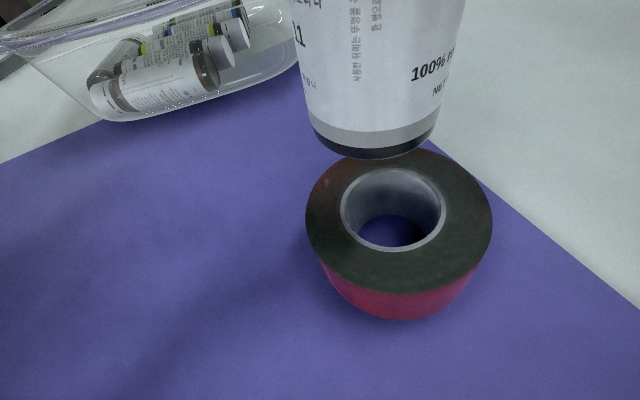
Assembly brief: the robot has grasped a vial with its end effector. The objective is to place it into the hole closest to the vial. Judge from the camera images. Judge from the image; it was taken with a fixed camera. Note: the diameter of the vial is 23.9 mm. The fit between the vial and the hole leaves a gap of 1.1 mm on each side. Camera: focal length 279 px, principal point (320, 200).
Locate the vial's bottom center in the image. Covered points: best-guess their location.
(371, 122)
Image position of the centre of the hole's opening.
(390, 205)
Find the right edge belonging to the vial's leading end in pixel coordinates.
(435, 119)
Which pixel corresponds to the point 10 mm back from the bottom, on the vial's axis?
(372, 72)
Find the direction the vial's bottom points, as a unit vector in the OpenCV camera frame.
[0.13, 0.62, 0.77]
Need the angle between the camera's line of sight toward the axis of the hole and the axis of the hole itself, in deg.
35
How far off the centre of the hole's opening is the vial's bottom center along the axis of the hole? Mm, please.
32.7 mm
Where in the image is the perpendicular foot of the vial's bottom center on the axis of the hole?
(392, 111)
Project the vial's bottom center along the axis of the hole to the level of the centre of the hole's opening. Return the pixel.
(376, 213)
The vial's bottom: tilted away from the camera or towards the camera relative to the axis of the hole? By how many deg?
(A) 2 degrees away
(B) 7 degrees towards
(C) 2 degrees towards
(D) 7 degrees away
C
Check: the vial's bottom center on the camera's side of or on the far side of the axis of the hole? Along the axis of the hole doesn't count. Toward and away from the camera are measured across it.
Camera's side
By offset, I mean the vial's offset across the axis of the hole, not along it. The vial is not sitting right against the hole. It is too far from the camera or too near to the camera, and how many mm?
Too near to the camera, by 2.8 mm.
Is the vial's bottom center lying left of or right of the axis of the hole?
Left
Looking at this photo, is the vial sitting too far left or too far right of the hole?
It's sitting too far left.
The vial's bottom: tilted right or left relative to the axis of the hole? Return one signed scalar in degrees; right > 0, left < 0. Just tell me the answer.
-3
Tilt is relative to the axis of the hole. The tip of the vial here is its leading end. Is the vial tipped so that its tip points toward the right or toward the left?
Its tip points toward the left.
